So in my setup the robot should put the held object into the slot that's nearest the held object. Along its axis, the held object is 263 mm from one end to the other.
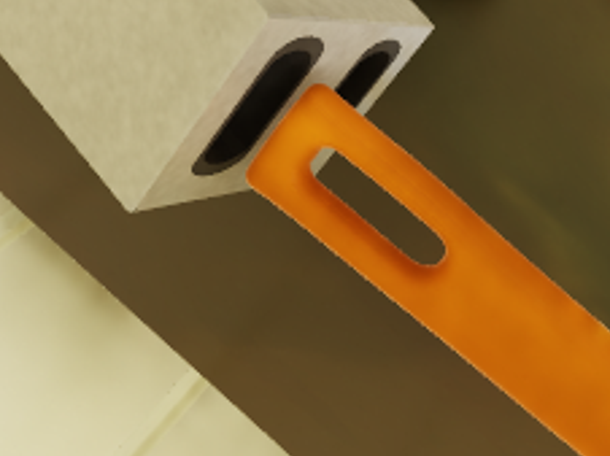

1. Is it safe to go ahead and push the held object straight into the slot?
No. Tilt the held object's tail end 9° left and 15° towards the camera, pivoting on its leading end. Then push it straight in.
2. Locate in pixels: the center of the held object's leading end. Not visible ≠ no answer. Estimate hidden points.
(276, 126)
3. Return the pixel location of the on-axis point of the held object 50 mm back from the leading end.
(518, 331)
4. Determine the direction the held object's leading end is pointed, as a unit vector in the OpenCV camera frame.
[-0.76, -0.65, -0.09]
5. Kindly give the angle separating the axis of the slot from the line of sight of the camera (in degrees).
66°
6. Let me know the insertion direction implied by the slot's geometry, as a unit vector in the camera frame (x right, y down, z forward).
[-0.66, -0.73, 0.18]
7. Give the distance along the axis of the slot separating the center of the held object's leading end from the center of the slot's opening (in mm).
4.3 mm
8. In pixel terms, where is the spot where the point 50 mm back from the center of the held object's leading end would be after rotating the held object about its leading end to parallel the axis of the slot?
(488, 371)
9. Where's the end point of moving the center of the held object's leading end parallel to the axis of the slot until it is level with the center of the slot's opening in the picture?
(259, 107)
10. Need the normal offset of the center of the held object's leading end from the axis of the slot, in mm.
0.4 mm
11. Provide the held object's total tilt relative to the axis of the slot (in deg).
17°
